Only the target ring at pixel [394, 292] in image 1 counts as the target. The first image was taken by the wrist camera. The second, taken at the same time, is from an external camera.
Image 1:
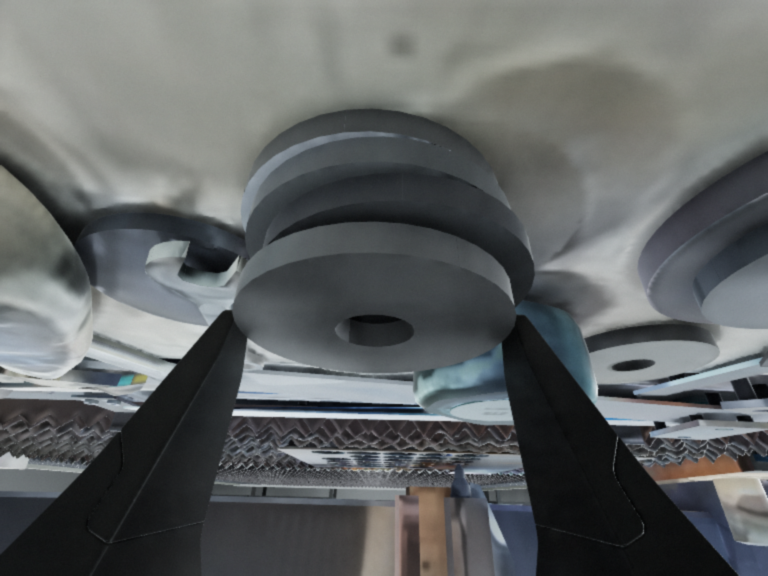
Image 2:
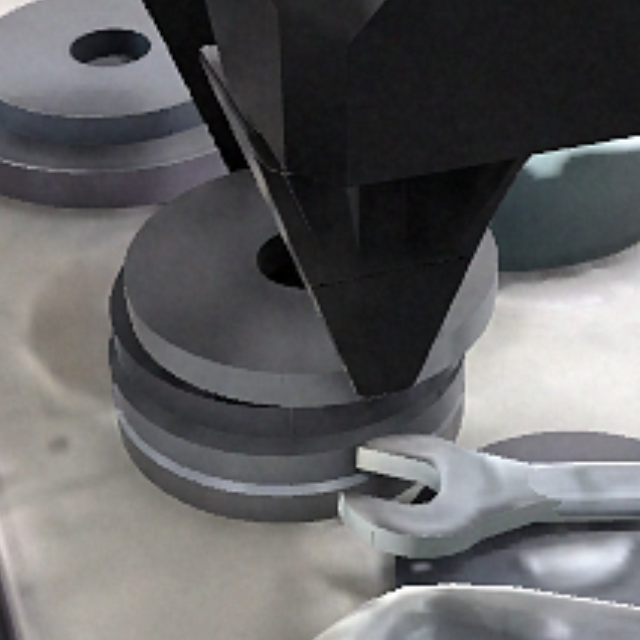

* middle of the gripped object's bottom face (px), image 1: (375, 307)
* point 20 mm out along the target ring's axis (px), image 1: (394, 361)
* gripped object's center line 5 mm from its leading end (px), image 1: (375, 323)
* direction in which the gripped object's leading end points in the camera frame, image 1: [0.01, -0.86, 0.51]
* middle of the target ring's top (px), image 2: (290, 291)
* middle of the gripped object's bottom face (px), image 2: (313, 289)
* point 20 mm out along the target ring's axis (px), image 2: (284, 204)
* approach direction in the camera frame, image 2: [0.00, 0.65, 0.76]
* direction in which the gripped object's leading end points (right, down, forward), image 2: [0.01, 0.65, 0.76]
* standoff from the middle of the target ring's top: 3.2 mm
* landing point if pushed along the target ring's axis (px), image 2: (314, 302)
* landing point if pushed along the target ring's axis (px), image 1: (375, 297)

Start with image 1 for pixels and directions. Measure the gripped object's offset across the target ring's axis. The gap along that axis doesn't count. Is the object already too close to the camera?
No

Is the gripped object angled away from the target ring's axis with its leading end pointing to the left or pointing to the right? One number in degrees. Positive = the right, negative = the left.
-1

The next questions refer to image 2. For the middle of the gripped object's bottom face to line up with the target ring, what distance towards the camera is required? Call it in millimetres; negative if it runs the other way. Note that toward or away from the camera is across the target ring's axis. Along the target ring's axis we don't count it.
-4.2
